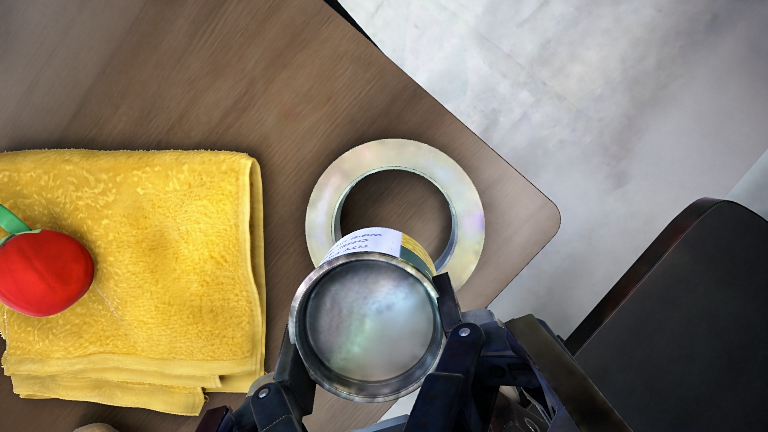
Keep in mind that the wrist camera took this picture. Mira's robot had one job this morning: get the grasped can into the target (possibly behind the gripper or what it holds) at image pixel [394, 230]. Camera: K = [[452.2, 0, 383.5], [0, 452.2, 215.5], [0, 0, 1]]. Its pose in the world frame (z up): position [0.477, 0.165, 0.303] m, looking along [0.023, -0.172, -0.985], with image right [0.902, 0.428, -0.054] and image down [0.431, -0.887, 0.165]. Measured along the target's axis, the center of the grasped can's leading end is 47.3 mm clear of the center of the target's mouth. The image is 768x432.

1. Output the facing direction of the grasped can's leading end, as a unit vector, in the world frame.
[0.00, 0.02, -1.00]
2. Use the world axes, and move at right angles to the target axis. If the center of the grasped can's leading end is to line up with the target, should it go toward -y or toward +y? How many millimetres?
+y, 21.7 mm
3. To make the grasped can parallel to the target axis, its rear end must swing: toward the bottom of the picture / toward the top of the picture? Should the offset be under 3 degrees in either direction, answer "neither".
neither
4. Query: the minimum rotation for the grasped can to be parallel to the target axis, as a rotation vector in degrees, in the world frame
[-1, 0, 0]
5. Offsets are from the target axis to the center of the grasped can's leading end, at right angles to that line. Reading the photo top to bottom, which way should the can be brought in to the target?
Toward the top
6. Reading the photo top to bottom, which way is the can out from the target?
Toward the bottom
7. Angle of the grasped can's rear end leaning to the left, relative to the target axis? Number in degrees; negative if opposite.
0
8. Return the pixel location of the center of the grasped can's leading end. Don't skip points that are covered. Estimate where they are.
(377, 285)
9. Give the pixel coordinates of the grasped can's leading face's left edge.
(318, 284)
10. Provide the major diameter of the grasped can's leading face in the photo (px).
119 px
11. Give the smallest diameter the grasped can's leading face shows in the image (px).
113 px
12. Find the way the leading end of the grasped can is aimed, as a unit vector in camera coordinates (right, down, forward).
[0.06, -0.18, 0.98]
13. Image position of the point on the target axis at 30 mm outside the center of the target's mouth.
(392, 240)
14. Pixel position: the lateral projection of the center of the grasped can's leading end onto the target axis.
(391, 247)
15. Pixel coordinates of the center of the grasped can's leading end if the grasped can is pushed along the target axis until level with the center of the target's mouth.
(382, 261)
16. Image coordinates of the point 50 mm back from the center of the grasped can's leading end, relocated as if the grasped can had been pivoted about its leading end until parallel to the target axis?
(369, 322)
